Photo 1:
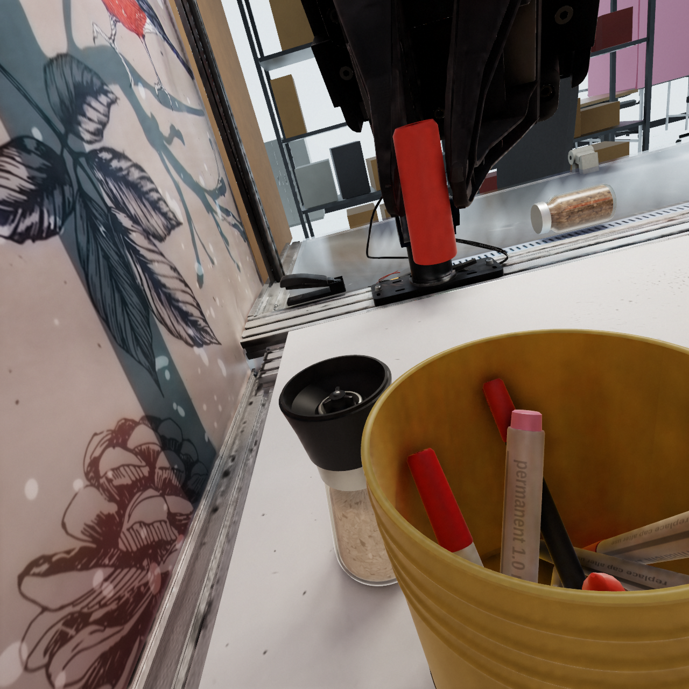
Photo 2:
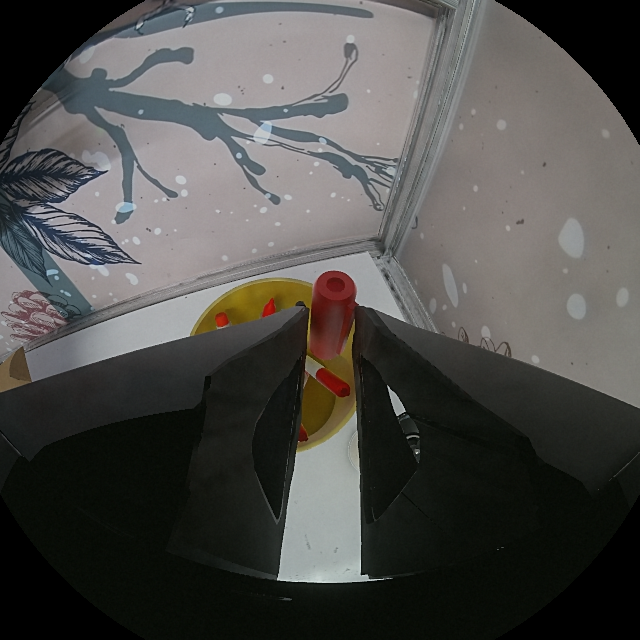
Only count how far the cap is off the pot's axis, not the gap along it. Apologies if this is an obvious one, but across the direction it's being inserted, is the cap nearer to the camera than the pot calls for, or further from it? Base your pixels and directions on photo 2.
nearer
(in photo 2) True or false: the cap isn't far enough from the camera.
True
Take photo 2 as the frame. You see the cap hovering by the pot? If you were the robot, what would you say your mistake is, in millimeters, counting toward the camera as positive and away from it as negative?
+16.8 mm
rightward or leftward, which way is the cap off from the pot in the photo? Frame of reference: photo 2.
rightward
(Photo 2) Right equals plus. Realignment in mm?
-26.0 mm
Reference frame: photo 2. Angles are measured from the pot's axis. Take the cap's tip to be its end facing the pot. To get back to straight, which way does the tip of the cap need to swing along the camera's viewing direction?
Away from the camera
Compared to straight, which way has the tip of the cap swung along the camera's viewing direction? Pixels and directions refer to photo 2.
Toward the camera
